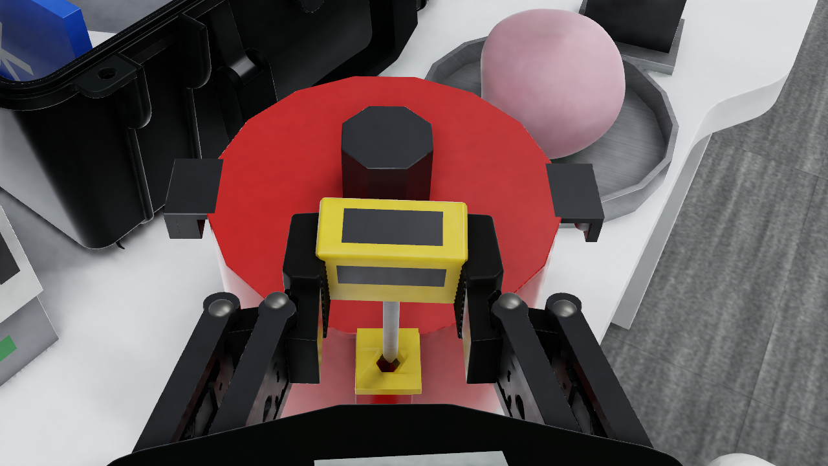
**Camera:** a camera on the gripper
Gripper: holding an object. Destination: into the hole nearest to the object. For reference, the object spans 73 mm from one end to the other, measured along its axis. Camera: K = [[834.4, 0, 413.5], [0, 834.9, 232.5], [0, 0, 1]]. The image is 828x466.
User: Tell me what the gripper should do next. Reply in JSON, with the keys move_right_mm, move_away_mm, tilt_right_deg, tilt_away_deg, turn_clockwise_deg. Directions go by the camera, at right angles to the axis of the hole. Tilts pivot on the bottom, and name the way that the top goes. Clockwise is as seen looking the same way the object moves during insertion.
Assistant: {"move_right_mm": -0.6, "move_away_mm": 0.9, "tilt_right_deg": 0, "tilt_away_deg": 11, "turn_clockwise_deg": 0}

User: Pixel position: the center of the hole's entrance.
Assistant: [388, 360]

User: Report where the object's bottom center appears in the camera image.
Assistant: [390, 360]

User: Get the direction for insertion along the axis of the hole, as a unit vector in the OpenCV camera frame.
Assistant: [-0.04, 0.65, 0.76]

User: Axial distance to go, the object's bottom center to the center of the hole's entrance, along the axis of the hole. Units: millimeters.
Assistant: 2 mm

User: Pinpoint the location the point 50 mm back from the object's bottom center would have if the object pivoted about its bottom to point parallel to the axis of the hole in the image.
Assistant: [394, 244]

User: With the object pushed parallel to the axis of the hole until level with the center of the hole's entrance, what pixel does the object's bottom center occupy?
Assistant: [390, 363]
